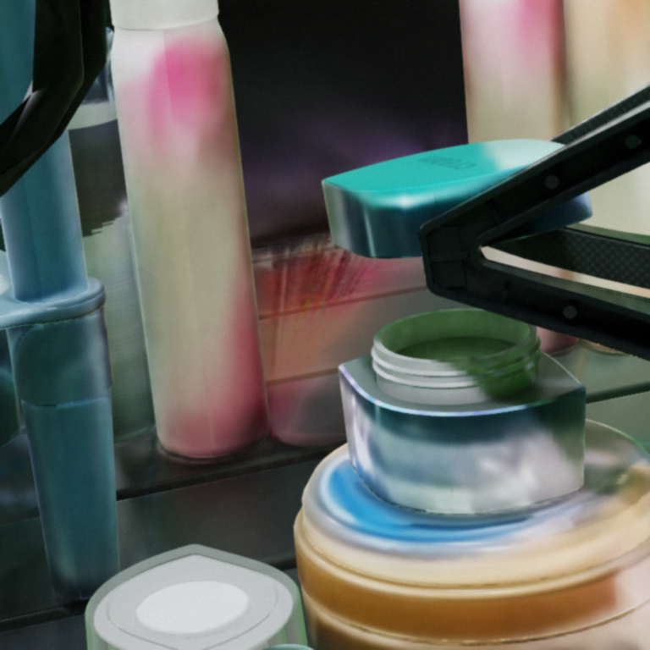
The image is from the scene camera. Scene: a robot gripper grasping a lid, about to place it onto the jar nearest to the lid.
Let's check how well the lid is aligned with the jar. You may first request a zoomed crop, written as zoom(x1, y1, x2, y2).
zoom(300, 20, 650, 370)
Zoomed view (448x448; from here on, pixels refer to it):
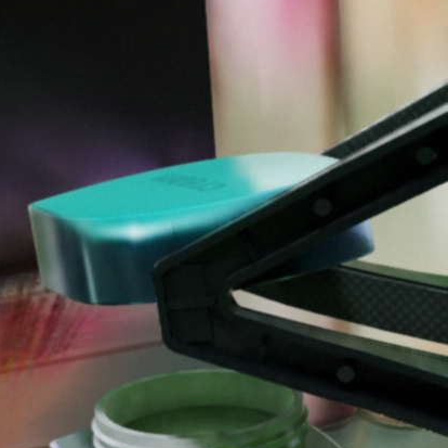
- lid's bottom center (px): (203, 270)
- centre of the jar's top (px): (198, 402)
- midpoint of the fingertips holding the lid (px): (202, 268)
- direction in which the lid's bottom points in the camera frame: [0.19, 0.96, 0.20]
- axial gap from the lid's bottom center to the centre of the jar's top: 25 mm
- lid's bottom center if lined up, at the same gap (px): (189, 263)
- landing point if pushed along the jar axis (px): (212, 410)
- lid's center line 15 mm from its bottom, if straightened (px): (197, 182)
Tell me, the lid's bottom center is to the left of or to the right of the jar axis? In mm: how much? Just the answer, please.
right, 2 mm
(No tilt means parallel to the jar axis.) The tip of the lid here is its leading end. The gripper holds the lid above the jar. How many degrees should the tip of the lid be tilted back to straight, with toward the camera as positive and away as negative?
-7°
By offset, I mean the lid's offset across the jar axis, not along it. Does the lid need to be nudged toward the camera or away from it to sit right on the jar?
Away from it
